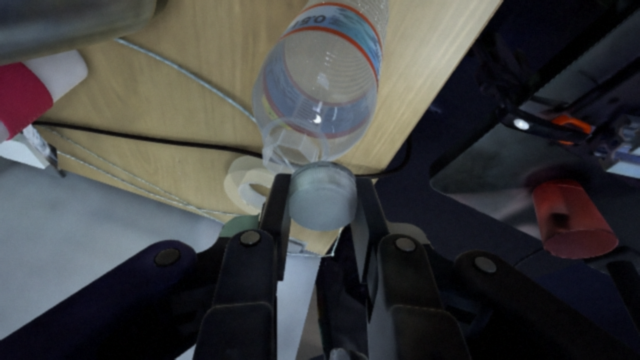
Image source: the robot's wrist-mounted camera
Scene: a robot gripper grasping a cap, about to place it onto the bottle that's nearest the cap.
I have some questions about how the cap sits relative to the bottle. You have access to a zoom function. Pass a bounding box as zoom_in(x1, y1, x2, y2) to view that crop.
zoom_in(230, 70, 420, 260)
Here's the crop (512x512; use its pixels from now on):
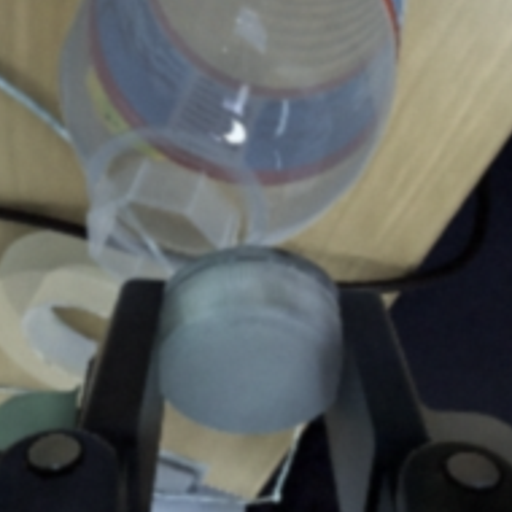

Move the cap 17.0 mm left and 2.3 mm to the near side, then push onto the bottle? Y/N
No. Swing the cap's back end 10° left and 10° to the far side, pivoting on its leading end. Then make that move, and push it straight on.

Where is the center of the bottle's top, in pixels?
(156, 253)

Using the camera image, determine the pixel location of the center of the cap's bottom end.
(250, 318)

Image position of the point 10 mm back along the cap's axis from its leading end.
(251, 366)

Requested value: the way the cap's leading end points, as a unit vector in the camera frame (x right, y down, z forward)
[0.00, -0.67, 0.74]

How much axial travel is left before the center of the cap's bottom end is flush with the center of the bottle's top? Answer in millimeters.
4.2 mm

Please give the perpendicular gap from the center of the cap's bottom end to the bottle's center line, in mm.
17.1
